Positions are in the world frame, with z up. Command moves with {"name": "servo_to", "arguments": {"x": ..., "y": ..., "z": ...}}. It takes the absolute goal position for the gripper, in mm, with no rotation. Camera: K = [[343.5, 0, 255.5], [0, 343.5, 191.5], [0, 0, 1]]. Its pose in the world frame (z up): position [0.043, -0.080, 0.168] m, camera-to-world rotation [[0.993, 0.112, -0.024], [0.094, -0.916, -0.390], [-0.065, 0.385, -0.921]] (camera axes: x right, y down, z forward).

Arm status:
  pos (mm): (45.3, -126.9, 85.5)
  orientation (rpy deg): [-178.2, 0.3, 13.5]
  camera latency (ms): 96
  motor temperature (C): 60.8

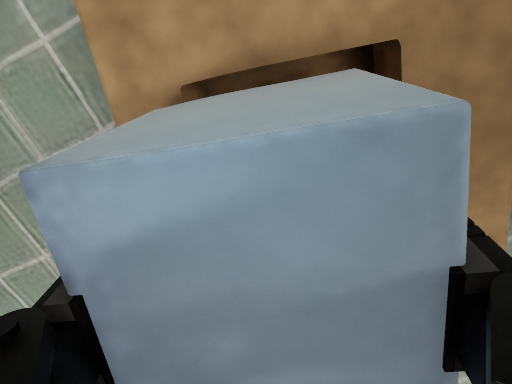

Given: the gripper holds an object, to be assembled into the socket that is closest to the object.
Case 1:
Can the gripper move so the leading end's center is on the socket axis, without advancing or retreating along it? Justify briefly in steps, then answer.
Now at (45.3, -126.9, 85.5)
Move by (11.2, 6.5, 0.0)
x: 45.3 + 11.2 = 56.5
y: -126.9 + 6.5 = -120.4
z: 85.5 + 0.0 = 85.5
Answer: {"name": "servo_to", "arguments": {"x": 56.5, "y": -120.4, "z": 85.5}}
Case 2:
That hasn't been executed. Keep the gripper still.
{"name": "servo_to", "arguments": {"x": 45.3, "y": -126.9, "z": 85.5}}
